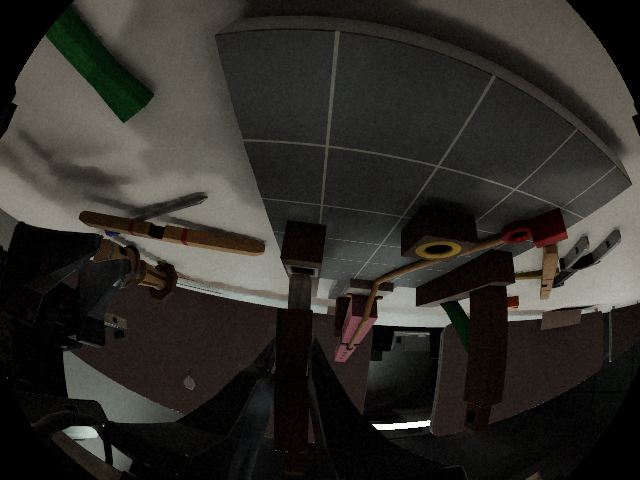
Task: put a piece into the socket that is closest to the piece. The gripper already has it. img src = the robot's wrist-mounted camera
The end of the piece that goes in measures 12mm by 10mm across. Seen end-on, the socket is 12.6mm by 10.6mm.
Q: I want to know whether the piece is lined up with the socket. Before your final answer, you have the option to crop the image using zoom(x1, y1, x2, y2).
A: zoom(240, 230, 370, 360)
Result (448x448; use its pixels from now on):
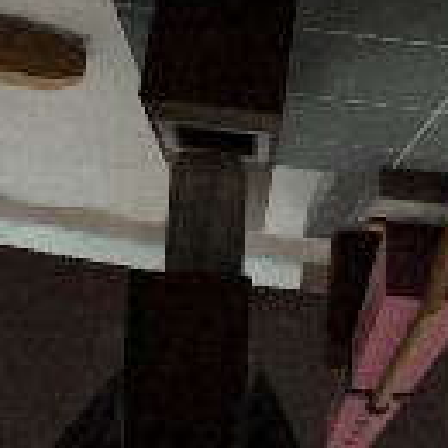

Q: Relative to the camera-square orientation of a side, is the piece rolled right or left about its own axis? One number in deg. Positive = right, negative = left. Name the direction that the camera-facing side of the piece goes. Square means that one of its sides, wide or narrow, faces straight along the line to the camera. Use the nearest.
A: -3

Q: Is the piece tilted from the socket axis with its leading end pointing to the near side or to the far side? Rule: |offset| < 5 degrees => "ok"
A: ok

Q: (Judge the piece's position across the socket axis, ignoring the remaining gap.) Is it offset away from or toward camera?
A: Toward

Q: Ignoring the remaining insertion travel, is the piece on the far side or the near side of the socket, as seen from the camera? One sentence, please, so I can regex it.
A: It is on the near side.
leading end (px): (211,157)
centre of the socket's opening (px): (214,142)
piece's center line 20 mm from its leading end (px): (204,304)
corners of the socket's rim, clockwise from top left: (171,124), (254,135), (253,158), (178,147)
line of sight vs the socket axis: 76 degrees
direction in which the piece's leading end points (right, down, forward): [0.04, -0.95, 0.32]
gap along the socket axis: 3.3 mm
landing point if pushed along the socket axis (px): (215,134)
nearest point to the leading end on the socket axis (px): (211,164)
